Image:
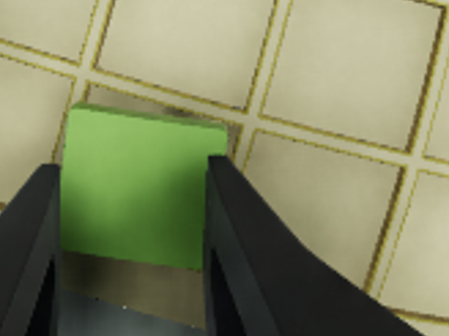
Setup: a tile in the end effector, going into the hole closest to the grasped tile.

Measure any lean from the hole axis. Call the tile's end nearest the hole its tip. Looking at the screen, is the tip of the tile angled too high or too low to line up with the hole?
Too high

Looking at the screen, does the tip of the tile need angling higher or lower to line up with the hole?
Lower

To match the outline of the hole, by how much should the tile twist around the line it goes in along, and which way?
Clockwise, 7°.

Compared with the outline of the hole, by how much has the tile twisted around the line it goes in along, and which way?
Anticlockwise, 7°.

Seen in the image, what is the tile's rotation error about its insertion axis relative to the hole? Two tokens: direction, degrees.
anticlockwise 7

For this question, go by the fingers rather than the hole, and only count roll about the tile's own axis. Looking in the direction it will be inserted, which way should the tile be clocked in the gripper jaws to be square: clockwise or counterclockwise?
Counterclockwise

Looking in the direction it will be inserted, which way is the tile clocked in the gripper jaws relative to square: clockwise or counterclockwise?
Clockwise
